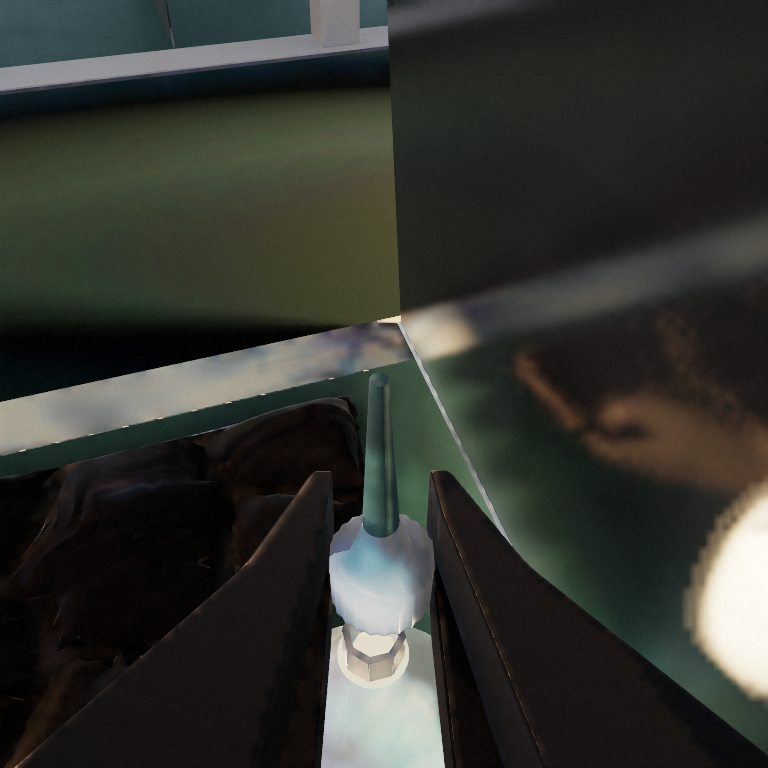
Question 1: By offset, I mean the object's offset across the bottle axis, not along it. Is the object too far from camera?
No
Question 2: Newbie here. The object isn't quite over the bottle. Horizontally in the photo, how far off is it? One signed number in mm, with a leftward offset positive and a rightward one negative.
-1.2 mm
